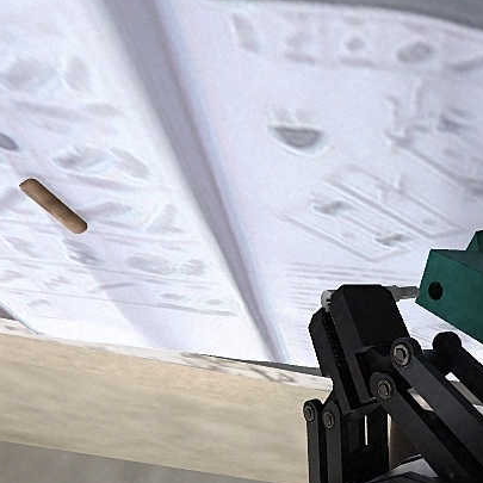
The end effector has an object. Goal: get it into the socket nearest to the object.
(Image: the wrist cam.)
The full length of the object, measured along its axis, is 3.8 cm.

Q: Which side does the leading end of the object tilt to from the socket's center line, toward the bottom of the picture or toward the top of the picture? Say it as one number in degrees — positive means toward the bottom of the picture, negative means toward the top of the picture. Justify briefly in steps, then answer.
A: Leading end at (414, 291)
10 mm back along its center line: (395, 293)
If it were straight, that would be at (394, 293)
The difference has a component of 0.5 px toward the bottom of the picture
At about 2.96 px/mm, that's 0.5 / 2.96 = 0.2 mm
Its rear end leans asin(0.2 / 10) = 1° that way, so its leading end points toward the top of the picture
Answer: -1

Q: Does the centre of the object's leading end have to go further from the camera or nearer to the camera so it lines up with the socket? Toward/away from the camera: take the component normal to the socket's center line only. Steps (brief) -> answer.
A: Leading end at (414, 291), socket at (435, 290)
Gap along the axis ≈ 17.4 mm
Pushed straight in, it lands at (445, 289)
Its miss has a component of 10.0 px nearer to the camera
Scale that way ≈ 1.99 px/mm
Offset = 10.0 / 1.99 = 5.0 mm
Answer: Further

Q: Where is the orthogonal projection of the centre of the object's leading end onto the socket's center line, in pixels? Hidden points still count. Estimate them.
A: (404, 293)

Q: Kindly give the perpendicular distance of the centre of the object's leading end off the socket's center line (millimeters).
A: 5.1 mm
